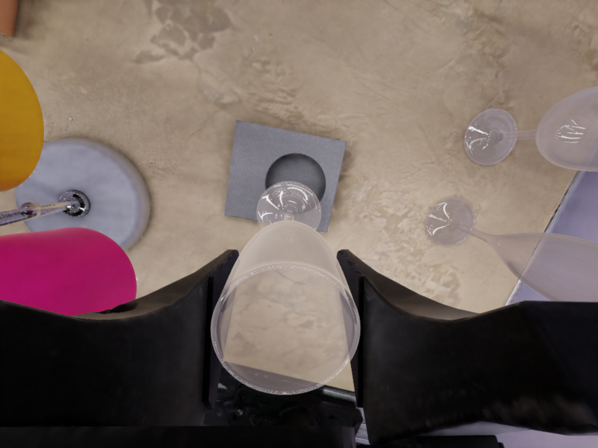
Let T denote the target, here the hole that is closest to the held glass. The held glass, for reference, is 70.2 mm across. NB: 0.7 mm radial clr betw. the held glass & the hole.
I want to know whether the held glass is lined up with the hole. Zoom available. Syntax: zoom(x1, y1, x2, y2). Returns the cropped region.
zoom(160, 110, 400, 350)
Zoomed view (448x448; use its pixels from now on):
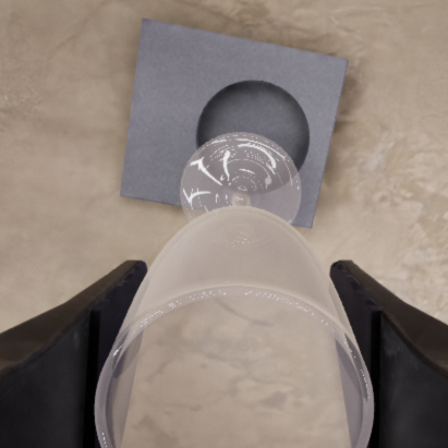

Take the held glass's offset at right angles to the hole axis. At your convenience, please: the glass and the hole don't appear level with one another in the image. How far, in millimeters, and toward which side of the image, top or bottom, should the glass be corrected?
Toward the top, 27.8 mm

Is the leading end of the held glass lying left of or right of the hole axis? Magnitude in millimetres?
left, 8.2 mm

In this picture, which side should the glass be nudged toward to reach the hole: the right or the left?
It should be nudged toward the right.

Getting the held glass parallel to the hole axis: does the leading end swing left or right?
left

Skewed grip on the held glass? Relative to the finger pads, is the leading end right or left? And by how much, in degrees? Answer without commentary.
left, 1 degree
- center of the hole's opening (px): [253, 138]
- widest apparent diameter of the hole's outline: 115 px
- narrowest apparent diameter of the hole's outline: 113 px
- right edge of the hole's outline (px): [309, 138]
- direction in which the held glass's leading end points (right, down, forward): [-0.02, -0.24, 0.97]

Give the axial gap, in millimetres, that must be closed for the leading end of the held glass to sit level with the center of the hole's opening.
Can't tell exactly from nearly end-on: probably 1 to 35 mm. A look from the side would settle it.
